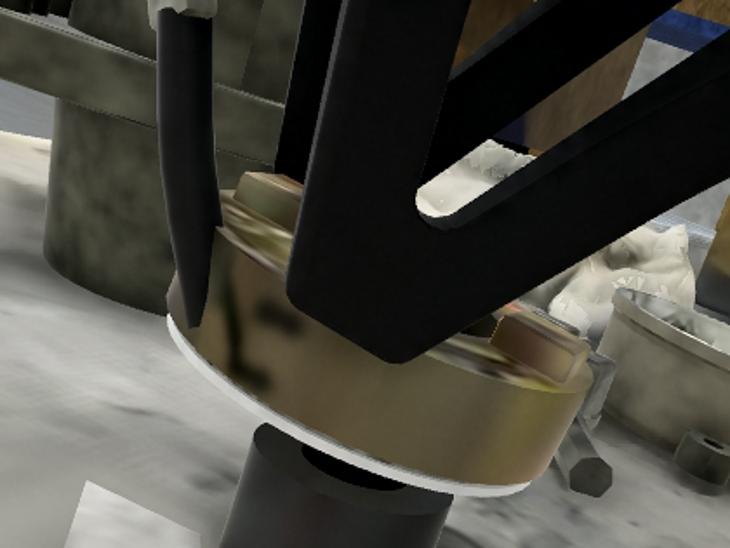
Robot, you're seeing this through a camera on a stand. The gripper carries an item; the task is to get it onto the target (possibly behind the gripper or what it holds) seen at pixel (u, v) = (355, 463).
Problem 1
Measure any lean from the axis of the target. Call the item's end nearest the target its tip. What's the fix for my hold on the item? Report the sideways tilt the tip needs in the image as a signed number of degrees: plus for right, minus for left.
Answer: 6°
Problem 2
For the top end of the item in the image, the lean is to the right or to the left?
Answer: right
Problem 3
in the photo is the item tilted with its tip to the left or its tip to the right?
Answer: left
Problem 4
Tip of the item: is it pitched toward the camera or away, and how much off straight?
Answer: Away, 2°
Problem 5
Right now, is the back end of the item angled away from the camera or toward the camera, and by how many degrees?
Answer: Toward the camera, 2 degrees
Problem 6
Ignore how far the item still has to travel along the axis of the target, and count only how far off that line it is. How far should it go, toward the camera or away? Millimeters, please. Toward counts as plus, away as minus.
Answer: +11.1 mm
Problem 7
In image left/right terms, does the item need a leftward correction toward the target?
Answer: No
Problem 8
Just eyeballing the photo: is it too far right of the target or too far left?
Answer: It's too far left.
